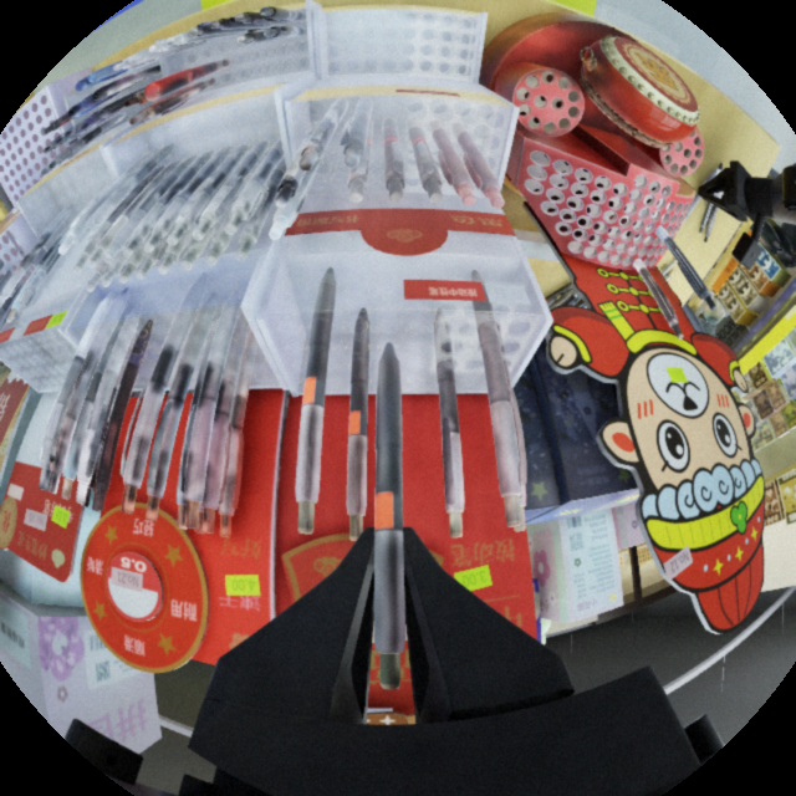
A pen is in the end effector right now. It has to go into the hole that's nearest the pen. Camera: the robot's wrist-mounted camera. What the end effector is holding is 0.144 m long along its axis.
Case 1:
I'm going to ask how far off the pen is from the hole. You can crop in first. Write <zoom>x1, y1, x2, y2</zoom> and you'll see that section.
<zoom>340, 300, 470, 430</zoom>
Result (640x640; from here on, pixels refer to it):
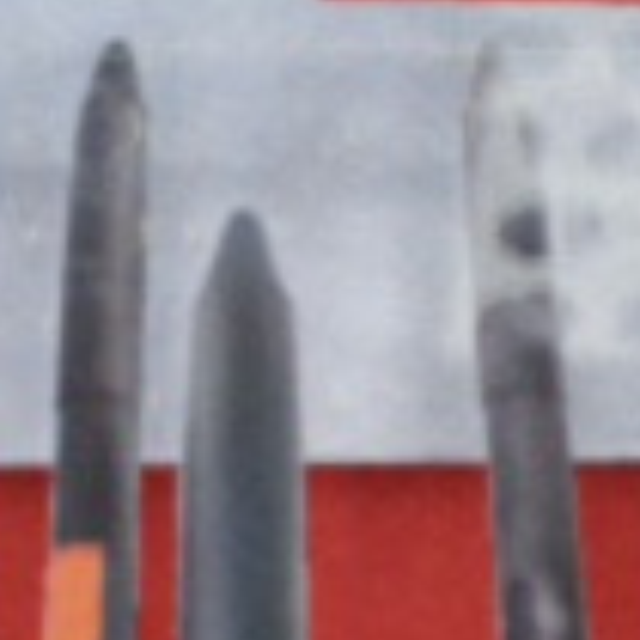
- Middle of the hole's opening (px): x=244, y=131
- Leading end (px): x=243, y=216
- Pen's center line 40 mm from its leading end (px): x=241, y=549
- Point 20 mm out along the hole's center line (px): x=246, y=288
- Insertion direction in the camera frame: [-0.03, -0.87, 0.49]
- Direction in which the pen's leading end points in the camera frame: [-0.01, -0.80, 0.59]
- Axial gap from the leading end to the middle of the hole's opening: 9 mm
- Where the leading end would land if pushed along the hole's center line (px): x=241, y=148
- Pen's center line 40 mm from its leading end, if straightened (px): x=250, y=578

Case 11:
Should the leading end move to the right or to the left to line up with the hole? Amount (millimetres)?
0 mm

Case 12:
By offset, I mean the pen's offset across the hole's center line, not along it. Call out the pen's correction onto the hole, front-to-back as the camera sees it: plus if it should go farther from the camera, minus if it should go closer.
-3 mm

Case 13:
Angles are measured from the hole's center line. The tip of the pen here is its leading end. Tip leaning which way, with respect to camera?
Away from the camera.
